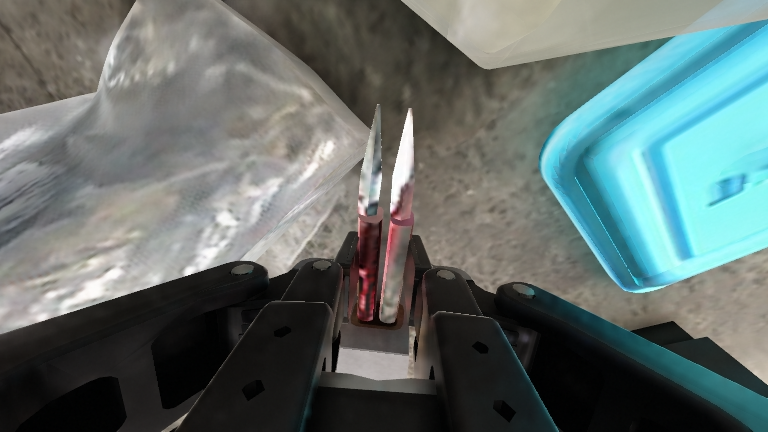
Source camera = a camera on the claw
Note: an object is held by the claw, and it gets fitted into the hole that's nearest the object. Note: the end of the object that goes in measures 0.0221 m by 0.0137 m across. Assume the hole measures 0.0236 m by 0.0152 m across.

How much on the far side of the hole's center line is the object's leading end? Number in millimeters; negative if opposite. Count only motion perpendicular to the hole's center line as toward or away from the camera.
0.1
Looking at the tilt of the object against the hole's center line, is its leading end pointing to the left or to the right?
Left
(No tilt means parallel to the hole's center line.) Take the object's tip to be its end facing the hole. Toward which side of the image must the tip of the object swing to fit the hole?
Right
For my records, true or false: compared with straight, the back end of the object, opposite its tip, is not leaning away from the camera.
True
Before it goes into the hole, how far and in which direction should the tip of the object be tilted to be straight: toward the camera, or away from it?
5° toward the camera
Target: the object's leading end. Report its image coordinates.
(377, 311)
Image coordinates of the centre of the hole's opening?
(377, 313)
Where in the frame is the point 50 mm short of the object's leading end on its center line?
(384, 240)
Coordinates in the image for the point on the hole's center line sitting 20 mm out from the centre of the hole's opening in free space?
(378, 286)
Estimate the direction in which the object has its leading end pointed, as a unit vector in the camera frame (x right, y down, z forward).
[-0.08, 0.85, 0.53]
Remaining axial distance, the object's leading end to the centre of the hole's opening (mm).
1.9 mm
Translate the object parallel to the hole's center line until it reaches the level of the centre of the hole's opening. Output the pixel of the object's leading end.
(377, 313)
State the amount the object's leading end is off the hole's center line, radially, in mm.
0.3 mm
